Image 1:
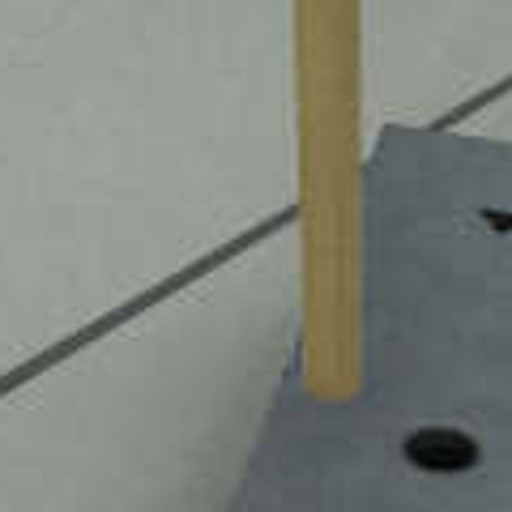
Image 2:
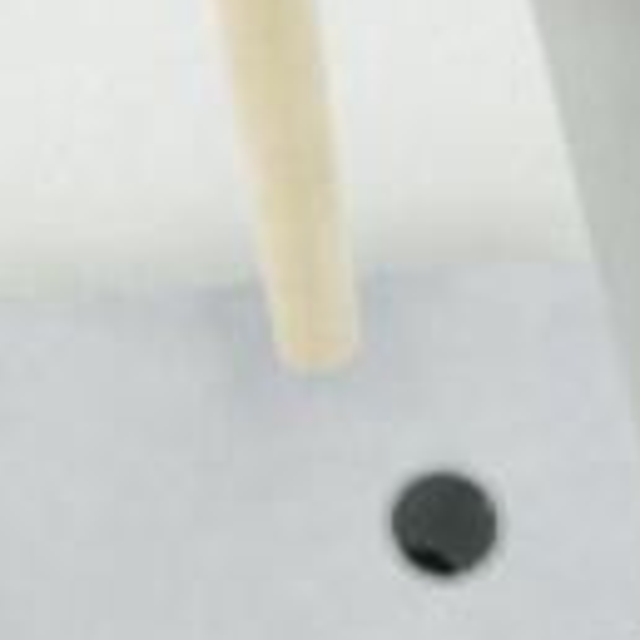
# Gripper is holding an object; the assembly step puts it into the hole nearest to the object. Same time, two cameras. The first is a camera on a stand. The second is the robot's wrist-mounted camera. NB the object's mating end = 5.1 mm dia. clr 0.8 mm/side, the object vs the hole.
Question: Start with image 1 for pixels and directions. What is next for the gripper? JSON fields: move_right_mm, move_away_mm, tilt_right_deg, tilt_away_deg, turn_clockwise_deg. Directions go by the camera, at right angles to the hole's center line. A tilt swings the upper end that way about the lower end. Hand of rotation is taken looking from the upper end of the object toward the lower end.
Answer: {"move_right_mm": 10.1, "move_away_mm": 6.7, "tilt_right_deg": 3, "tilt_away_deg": 8, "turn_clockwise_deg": 0}
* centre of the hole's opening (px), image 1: (441, 450)
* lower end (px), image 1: (333, 386)
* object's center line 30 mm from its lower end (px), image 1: (328, 95)
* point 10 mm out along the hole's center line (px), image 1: (450, 359)
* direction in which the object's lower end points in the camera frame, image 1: [-0.05, 0.77, 0.64]
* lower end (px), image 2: (317, 338)
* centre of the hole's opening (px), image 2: (444, 523)
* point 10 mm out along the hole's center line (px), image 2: (464, 476)
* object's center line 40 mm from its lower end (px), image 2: (277, 72)
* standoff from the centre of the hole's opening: 10.4 mm
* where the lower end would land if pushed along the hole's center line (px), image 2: (302, 391)
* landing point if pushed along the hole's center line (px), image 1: (326, 483)
